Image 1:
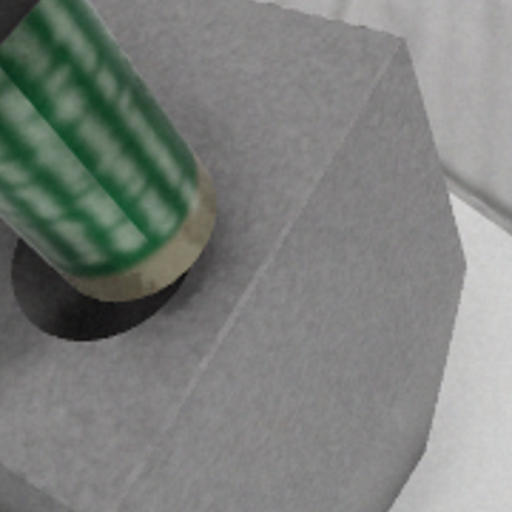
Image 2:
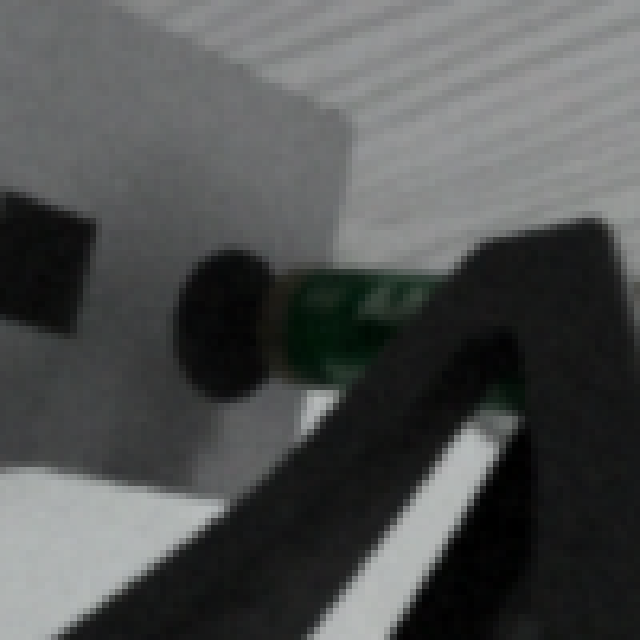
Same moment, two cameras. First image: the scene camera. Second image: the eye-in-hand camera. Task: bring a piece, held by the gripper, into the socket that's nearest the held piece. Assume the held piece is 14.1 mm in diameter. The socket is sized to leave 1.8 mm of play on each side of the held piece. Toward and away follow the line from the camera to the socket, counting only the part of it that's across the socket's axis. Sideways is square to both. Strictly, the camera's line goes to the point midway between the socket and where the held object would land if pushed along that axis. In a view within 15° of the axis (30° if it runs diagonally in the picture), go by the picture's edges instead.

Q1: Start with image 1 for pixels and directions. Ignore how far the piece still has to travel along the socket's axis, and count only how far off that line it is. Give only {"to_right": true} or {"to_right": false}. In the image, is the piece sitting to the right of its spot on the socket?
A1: {"to_right": true}
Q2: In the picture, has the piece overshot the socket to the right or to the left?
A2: It has overshot to the right.
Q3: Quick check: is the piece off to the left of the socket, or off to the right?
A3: It's off to the right.
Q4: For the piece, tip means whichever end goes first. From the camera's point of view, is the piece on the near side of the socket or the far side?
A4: The near side.
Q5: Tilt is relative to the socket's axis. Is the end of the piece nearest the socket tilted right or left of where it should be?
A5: right
